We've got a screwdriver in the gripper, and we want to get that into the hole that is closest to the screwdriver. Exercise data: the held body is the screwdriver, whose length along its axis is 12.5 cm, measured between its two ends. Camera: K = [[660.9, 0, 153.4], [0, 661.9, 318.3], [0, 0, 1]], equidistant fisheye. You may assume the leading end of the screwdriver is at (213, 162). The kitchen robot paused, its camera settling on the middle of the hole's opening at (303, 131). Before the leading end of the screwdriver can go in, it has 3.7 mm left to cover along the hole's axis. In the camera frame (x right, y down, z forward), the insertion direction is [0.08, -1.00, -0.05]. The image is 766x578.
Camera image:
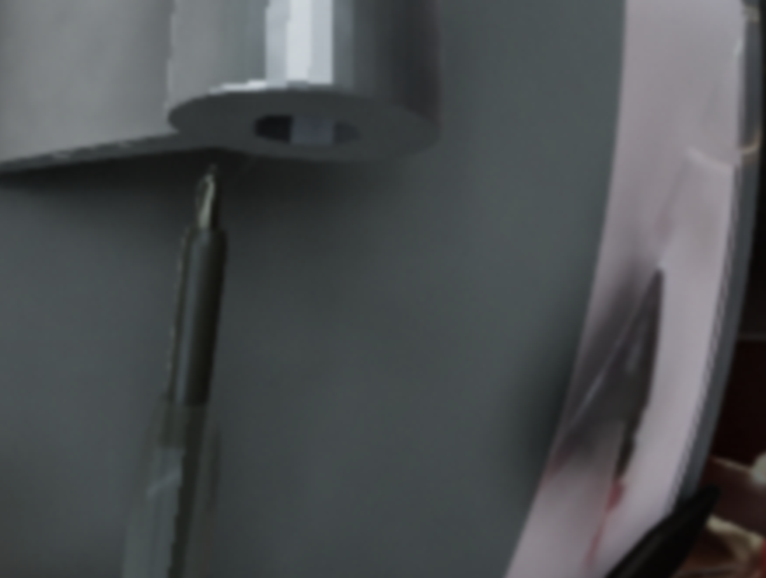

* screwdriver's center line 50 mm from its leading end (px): (171, 529)
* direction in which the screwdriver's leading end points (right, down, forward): [0.10, -0.97, -0.24]
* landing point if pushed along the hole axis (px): (215, 132)

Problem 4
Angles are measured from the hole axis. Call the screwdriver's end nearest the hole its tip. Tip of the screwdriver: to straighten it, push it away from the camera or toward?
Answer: Away
